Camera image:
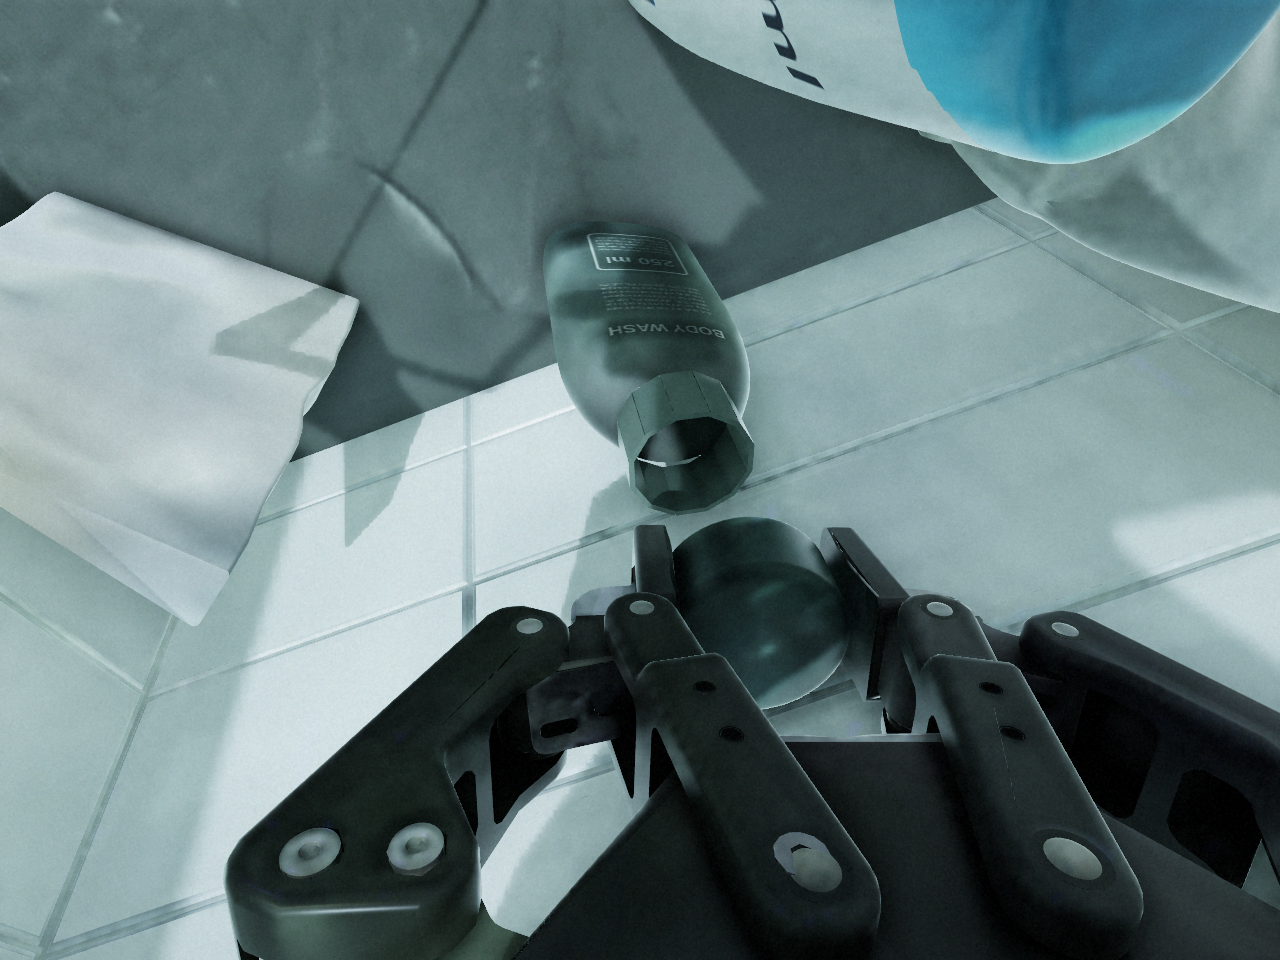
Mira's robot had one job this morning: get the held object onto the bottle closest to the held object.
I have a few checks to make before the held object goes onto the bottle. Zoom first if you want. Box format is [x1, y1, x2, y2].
[520, 400, 960, 840]
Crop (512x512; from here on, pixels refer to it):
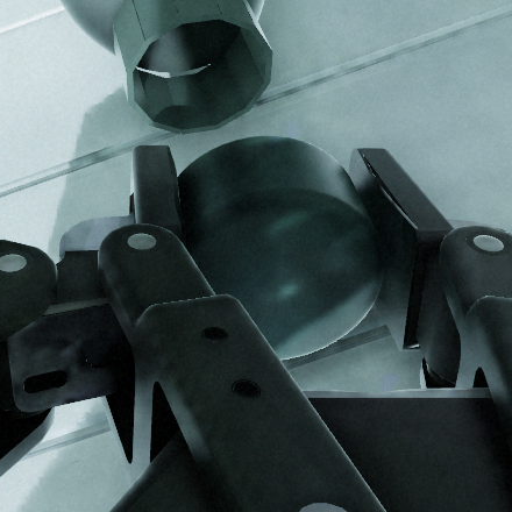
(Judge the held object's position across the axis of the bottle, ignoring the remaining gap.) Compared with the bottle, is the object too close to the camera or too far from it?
Too far
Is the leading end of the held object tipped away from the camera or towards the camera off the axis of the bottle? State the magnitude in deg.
away, 17°
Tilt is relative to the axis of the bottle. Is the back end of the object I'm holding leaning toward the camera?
Yes.
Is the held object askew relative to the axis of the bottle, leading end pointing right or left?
right
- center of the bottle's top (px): x=200, y=77
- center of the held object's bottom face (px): x=258, y=211
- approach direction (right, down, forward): [-0.18, -0.62, 0.76]
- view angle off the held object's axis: 34°
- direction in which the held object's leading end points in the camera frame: [-0.04, -0.41, 0.91]
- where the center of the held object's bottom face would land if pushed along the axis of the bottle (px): x=218, y=109
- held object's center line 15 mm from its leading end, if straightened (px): x=282, y=271
